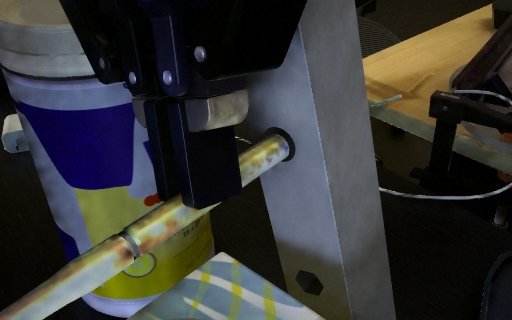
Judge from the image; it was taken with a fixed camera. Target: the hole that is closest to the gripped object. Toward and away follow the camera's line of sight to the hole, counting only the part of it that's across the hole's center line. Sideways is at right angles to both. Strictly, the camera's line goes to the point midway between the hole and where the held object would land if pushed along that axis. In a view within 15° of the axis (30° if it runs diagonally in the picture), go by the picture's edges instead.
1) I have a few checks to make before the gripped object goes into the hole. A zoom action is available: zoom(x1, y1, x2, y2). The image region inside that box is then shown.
zoom(230, 90, 330, 190)
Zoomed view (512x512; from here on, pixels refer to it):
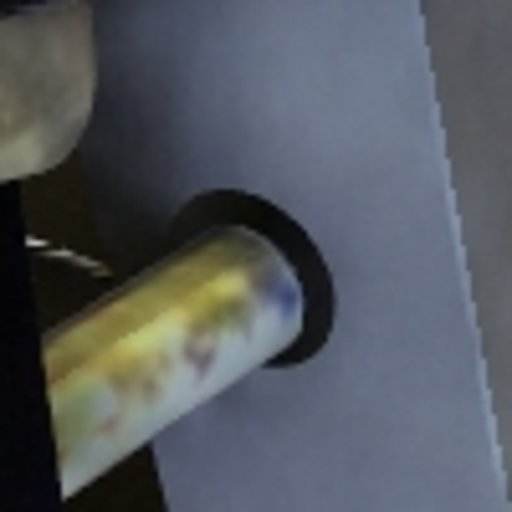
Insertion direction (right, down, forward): [0.56, -0.47, 0.68]
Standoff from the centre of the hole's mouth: 1.1 mm
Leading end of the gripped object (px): x=257, y=281
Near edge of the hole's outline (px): x=305, y=231
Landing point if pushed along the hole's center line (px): x=264, y=275
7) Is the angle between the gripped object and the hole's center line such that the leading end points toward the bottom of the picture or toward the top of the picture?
Down
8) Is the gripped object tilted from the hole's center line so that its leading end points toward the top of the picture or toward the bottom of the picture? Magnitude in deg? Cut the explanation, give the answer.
Down, 5.6°
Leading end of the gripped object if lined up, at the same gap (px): x=242, y=285
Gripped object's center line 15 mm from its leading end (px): x=127, y=367
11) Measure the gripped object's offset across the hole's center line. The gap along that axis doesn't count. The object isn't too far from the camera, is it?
No, it isn't.
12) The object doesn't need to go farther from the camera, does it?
Yes, it does.
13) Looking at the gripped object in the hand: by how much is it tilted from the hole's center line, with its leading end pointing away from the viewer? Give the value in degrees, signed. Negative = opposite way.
-8.0
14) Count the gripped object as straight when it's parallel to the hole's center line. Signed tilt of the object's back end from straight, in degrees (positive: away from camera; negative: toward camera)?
+8.0°
